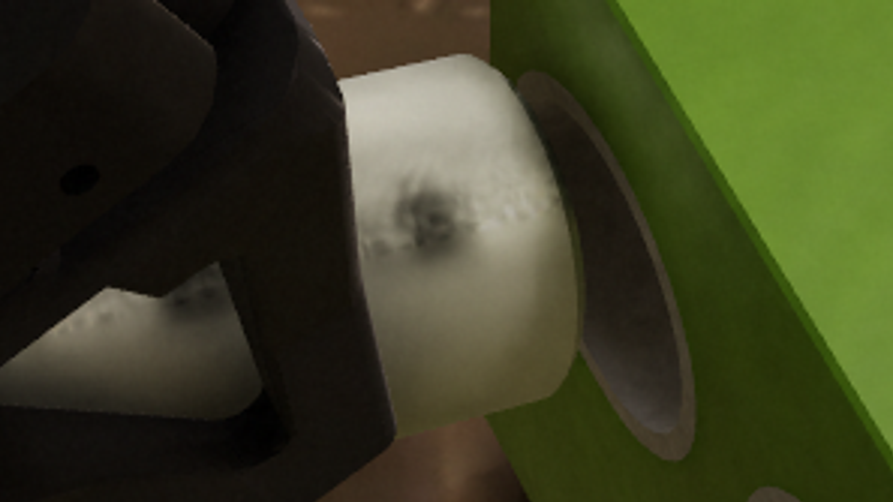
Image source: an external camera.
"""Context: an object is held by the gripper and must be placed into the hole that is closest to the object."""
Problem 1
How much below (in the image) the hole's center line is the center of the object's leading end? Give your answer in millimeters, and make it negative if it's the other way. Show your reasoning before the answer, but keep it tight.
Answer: Leading end at [511, 224], hole at [600, 268]
Gap along the axis ≈ 7.2 mm
Pushed straight in, it lands at [578, 198]
Its miss has a component of 72.2 px toward the top of the picture
Scale that way ≈ 10.3 px/mm
Offset = 72.2 / 10.3 = 7.0 mm
Answer: -7.0
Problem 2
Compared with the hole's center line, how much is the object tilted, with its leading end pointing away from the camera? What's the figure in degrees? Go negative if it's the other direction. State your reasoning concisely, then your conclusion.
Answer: If it were straight, the object would be seen about 76° from end-on
It's seen about 68° from end-on
Its rear end leans 76 - 68 = 8° nearer to the camera, so its leading end points further from the camera
Answer: 8
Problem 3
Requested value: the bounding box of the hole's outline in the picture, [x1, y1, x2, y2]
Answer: [523, 99, 681, 433]
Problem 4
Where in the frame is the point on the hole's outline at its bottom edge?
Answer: [664, 434]
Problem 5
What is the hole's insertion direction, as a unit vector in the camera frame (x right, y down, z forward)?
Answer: [0.89, -0.37, 0.28]
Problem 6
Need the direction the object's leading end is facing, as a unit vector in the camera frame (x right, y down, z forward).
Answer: [0.87, -0.25, 0.42]
